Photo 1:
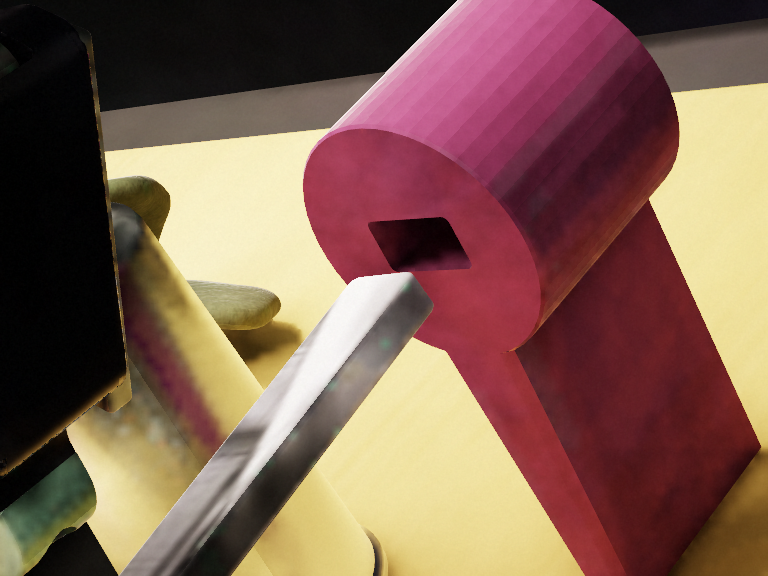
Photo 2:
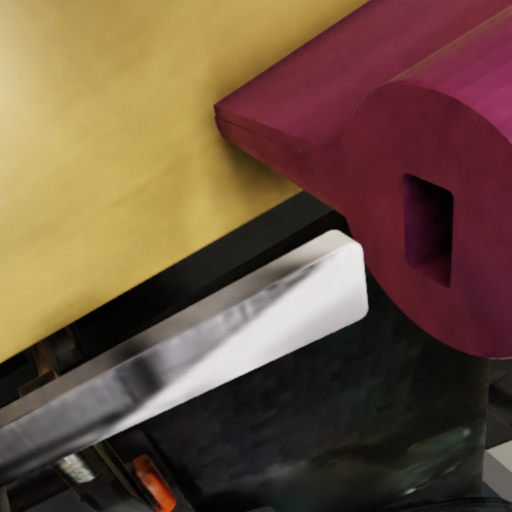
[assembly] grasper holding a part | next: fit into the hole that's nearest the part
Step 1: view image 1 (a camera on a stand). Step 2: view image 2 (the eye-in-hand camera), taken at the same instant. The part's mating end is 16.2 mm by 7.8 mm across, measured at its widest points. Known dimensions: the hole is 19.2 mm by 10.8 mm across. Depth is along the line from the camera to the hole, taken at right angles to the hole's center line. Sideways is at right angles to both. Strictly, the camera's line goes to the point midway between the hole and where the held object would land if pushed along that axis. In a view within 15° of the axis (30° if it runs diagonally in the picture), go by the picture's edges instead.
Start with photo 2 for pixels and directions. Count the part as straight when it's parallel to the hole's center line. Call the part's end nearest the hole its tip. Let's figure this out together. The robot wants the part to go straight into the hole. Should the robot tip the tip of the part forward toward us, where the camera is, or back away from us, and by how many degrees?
Back away from us, 3 degrees.

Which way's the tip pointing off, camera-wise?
Toward the camera.

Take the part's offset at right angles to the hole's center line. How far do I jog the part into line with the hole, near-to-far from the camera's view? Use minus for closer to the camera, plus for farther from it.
-2.1 mm

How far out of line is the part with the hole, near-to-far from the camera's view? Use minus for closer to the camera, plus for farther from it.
+2.1 mm

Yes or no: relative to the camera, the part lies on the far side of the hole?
Yes
